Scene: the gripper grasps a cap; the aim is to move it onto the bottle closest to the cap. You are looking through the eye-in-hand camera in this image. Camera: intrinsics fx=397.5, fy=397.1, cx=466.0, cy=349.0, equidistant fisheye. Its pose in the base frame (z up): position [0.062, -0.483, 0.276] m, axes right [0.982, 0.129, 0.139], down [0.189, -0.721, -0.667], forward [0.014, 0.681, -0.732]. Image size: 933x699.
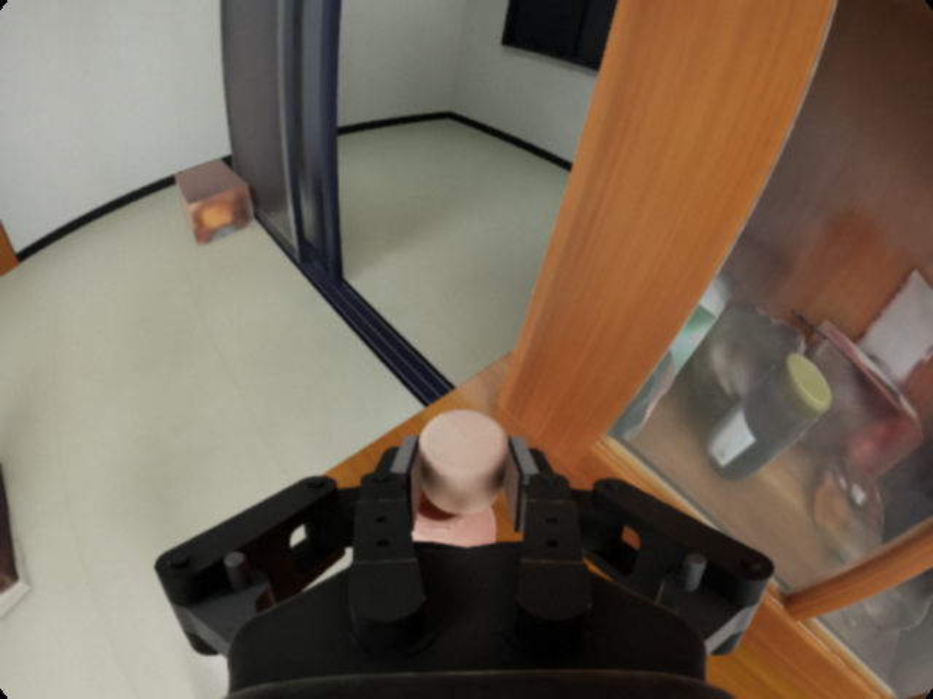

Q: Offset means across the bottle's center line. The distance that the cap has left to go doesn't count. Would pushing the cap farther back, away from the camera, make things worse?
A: Yes

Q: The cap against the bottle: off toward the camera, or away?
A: away

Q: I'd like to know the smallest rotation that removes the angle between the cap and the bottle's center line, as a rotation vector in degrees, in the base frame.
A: [9, 8, 0]

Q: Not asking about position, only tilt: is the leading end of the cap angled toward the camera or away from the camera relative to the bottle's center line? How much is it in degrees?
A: toward, 8°

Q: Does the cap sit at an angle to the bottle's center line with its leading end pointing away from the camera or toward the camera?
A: toward

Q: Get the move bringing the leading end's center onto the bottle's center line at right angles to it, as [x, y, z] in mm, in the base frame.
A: [-8.6, -3.4, 0.0]

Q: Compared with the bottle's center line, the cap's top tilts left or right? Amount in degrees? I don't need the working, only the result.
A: left, 9°

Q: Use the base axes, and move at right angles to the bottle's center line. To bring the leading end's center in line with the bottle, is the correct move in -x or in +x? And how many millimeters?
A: -x, 8.6 mm
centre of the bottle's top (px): (439, 492)
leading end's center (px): (462, 479)
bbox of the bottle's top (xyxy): [405, 462, 473, 524]
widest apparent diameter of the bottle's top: 68 px
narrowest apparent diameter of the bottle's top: 62 px
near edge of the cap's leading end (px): (452, 513)
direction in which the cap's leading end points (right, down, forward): [-0.03, 0.79, 0.61]
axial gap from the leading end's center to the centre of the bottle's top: 10.5 mm
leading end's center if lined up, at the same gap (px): (441, 483)
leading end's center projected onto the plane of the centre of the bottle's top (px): (459, 489)
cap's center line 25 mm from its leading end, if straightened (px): (471, 452)
